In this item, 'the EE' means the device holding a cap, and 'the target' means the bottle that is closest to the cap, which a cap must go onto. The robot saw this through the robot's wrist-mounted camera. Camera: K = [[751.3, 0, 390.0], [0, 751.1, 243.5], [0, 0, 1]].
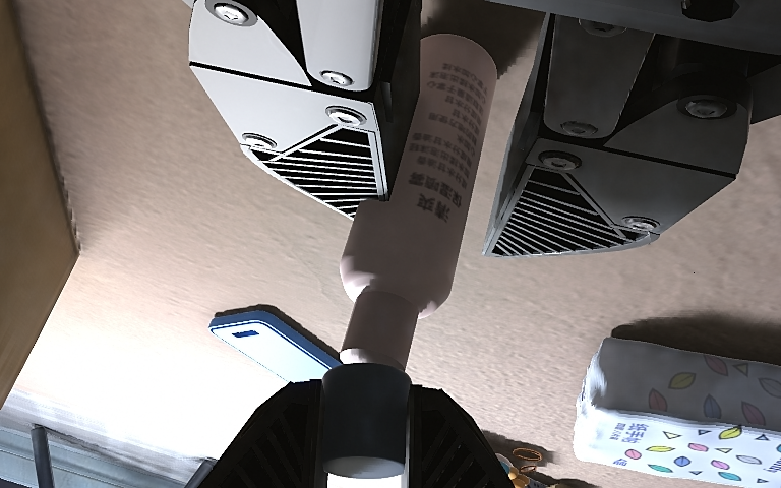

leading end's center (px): (367, 377)
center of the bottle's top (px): (371, 364)
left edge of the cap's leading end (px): (322, 374)
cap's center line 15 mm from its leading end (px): (363, 468)
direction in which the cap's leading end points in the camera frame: [0.03, -0.85, 0.53]
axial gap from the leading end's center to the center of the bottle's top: 2.8 mm
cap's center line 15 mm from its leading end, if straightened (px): (344, 465)
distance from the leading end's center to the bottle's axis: 0.6 mm
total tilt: 12°
